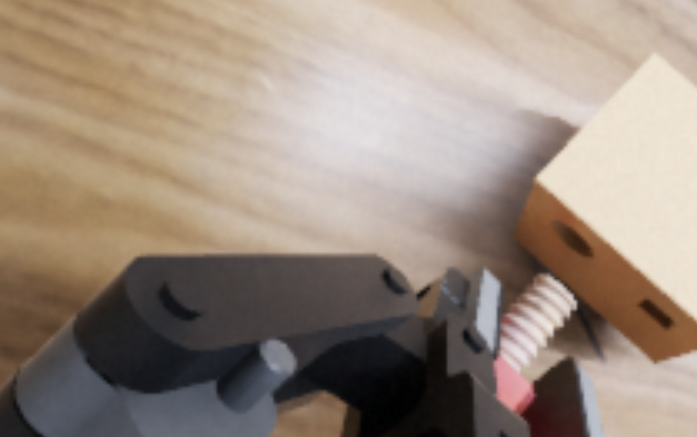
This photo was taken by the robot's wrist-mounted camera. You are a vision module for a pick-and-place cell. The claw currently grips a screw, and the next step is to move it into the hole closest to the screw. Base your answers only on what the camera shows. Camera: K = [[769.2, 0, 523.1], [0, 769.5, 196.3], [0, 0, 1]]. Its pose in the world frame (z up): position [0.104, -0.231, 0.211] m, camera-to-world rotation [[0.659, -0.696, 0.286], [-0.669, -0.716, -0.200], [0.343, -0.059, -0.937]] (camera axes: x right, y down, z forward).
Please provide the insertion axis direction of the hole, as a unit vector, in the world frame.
[1.00, 0.00, 0.00]

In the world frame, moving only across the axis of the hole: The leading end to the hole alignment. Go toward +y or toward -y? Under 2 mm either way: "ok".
+y

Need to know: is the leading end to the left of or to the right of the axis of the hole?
Right

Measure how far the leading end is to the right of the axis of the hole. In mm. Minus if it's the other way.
5.8

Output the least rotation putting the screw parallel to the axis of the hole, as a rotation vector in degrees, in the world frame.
[0, 1, -1]

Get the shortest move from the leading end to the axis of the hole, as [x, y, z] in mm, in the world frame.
[0.0, 5.5, -1.9]
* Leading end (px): [559, 289]
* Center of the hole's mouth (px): [572, 239]
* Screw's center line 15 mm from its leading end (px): [517, 337]
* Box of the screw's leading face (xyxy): [540, 271, 579, 307]
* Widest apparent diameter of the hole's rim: 55 px
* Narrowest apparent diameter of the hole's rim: 16 px
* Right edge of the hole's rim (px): [592, 257]
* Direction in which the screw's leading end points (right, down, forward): [0.66, -0.70, 0.27]
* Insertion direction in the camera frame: [0.66, -0.70, 0.29]
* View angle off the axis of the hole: 73°
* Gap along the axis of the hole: 11.4 mm
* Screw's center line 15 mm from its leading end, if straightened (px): [517, 337]
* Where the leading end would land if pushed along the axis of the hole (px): [590, 255]
